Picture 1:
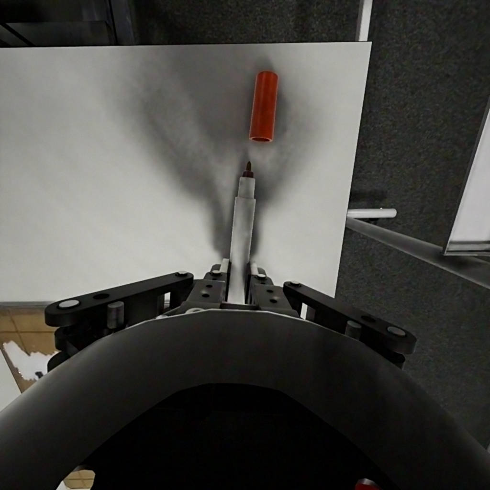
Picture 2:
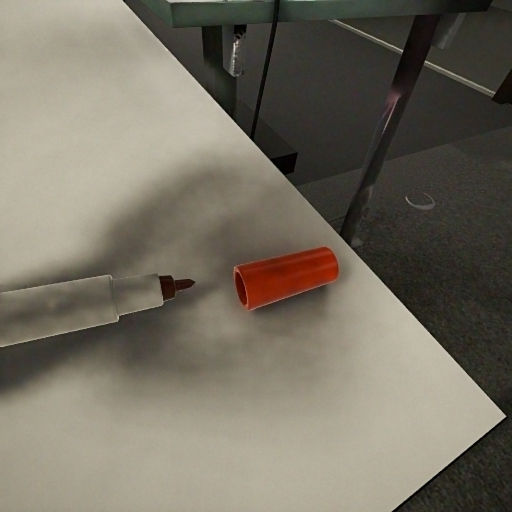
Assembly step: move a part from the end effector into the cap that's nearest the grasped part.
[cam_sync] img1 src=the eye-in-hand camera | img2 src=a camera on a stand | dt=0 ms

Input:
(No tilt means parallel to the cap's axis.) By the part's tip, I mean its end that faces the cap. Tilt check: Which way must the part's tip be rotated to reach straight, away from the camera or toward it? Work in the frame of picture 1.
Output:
The tip must be rotated 5° toward the camera.
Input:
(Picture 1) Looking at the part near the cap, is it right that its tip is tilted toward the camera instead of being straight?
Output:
No
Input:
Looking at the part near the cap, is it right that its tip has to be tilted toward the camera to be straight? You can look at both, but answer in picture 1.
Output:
Yes
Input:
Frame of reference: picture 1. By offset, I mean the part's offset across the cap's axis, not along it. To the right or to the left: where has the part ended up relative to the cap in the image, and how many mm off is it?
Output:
To the left, 6.5 mm
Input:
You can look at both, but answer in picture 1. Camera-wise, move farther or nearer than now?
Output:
Farther
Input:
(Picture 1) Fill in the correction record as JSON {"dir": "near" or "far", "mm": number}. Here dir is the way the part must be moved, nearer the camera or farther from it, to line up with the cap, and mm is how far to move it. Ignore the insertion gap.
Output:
{"dir": "far", "mm": 1.8}
